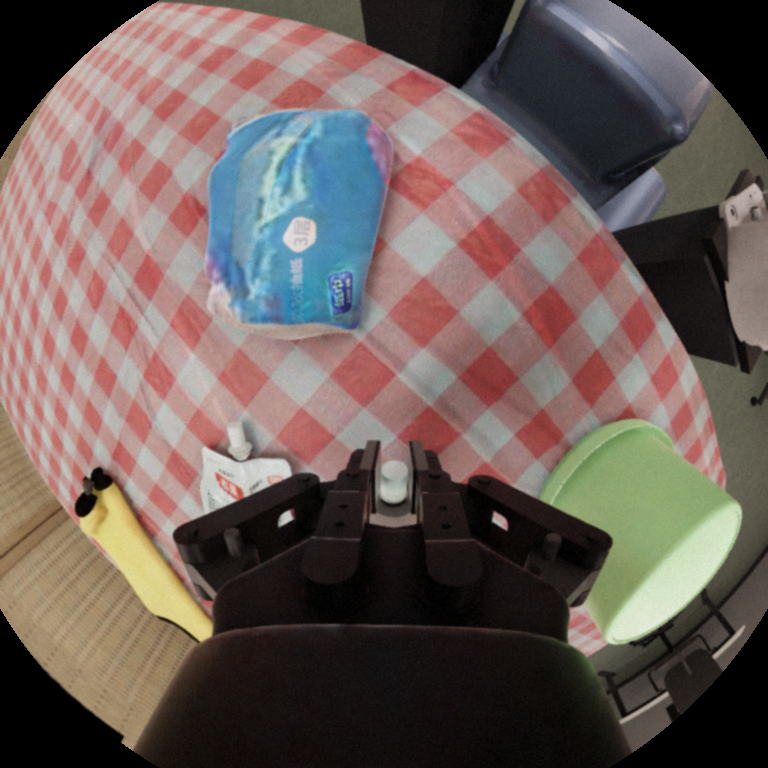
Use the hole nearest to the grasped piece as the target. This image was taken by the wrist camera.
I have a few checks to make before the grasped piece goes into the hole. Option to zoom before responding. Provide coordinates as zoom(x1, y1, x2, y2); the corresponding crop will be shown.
zoom(340, 450, 440, 550)
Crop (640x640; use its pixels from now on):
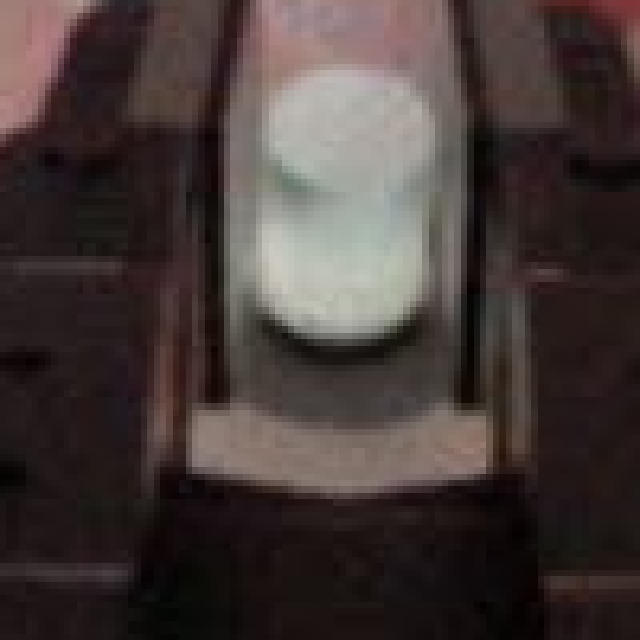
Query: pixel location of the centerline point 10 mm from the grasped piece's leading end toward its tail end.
(345, 198)
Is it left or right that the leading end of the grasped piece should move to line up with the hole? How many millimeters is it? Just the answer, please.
right, 0.3 mm
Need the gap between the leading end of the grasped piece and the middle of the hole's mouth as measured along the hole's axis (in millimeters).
1.0 mm
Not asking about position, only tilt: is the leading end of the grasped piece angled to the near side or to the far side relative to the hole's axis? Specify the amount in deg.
near side, 7°
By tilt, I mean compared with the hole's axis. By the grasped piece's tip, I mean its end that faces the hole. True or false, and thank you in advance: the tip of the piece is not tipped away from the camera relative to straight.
True
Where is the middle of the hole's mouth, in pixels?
(342, 284)
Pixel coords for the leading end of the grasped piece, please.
(339, 272)
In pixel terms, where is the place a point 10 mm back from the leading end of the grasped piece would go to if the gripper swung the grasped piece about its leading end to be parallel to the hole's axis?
(340, 210)
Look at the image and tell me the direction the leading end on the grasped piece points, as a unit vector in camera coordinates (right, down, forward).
[-0.03, 0.84, 0.54]
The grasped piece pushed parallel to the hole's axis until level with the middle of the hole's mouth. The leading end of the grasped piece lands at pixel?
(339, 278)
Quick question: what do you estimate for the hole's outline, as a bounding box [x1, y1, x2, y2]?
[248, 206, 436, 366]
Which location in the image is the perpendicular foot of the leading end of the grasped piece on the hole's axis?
(342, 278)
